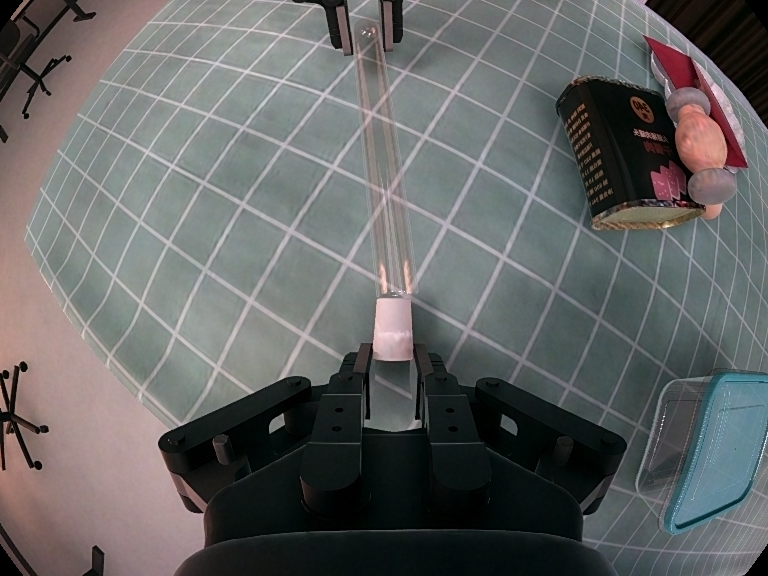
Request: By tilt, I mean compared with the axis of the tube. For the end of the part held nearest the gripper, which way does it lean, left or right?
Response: left
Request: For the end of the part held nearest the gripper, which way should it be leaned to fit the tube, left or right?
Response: right
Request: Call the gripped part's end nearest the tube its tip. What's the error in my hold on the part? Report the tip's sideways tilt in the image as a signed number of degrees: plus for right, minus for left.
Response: 7°
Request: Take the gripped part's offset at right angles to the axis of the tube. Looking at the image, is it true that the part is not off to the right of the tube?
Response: Yes
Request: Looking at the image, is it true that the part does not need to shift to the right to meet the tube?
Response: No
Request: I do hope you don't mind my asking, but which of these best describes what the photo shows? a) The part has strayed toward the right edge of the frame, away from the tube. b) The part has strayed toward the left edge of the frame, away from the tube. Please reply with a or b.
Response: b
